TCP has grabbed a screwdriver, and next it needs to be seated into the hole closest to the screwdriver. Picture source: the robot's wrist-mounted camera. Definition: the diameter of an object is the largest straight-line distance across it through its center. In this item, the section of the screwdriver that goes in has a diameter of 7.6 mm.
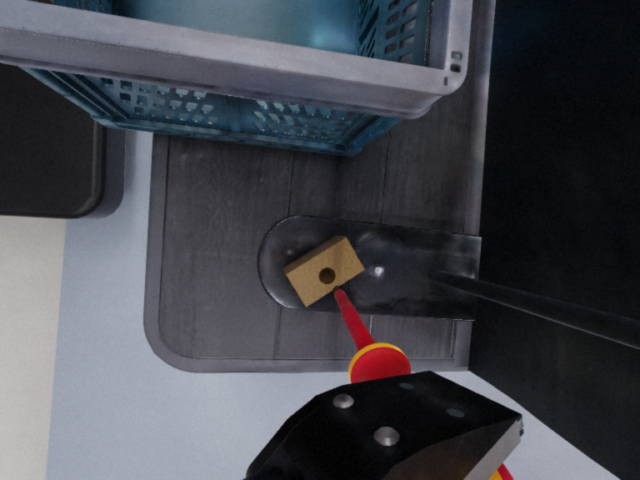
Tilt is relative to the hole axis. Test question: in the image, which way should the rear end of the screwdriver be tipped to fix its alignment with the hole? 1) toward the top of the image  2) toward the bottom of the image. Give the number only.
1

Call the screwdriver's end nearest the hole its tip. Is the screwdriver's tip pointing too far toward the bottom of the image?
No

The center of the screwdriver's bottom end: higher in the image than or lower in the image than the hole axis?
Lower

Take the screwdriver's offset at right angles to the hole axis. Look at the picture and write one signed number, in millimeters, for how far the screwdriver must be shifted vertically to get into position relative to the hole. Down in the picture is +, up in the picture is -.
-7.3 mm

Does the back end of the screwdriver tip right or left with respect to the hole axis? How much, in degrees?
4° left

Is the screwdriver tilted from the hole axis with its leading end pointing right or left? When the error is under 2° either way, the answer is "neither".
Right
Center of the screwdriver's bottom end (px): [335, 287]
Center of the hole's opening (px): [327, 275]
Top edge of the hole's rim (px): [327, 267]
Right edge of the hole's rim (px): [335, 275]
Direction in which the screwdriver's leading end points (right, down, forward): [-0.12, -0.19, 0.97]

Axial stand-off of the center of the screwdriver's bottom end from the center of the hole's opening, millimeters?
Hard to tell when looking along the axis: probably 0 to 23 mm. A side view would settle it.
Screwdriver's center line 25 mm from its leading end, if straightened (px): [344, 293]
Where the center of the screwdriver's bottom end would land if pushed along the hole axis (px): [333, 285]
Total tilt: 9°
